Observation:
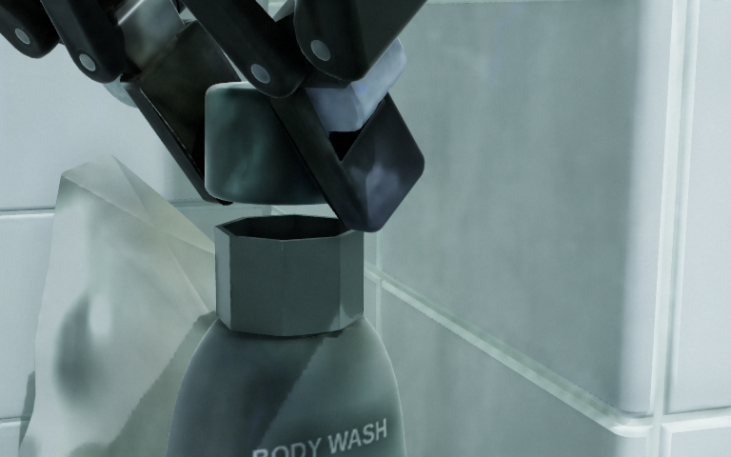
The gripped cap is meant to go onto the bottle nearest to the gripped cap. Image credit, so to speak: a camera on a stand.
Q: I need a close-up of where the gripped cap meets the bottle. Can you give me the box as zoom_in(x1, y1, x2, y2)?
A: zoom_in(110, 20, 430, 340)
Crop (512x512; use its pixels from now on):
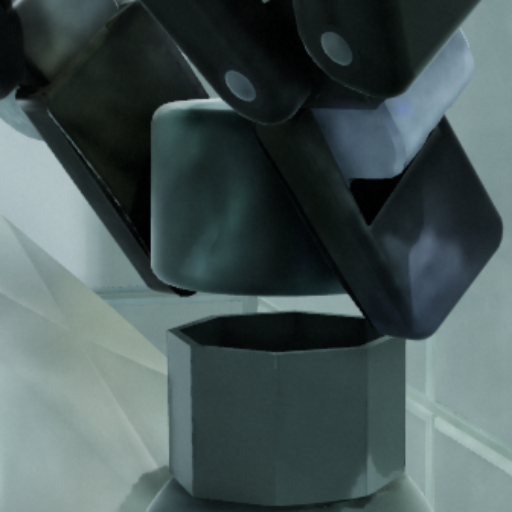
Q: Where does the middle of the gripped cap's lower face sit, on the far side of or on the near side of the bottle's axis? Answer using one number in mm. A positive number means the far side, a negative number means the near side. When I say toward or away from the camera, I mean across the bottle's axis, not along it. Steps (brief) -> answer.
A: Lower end at [289, 279], bottle at [285, 330]
Gap along the axis ≈ 6.6 mm
Pushed straight on, it lands at [289, 328]
Its miss has a component of 1.9 px to the far side
Scale that way ≈ 1.35 px/mm
Offset = 1.9 / 1.35 = 1.4 mm
Answer: 1.4
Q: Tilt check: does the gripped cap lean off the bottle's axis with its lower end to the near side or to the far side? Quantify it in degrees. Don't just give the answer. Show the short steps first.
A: If it were straight, the gripped cap would be seen about 81° from end-on
It's seen about 82° from end-on
Its top leans 82 - 81 = 1° to the far side, so its lower end points to the near side
Answer: 1 deg to the near side
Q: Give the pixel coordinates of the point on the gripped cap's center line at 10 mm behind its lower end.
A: [289, 204]
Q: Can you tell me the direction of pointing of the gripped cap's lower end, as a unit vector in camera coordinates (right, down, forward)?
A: [-0.02, 0.99, 0.17]
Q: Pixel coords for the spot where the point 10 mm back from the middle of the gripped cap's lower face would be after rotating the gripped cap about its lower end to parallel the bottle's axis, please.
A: [289, 204]
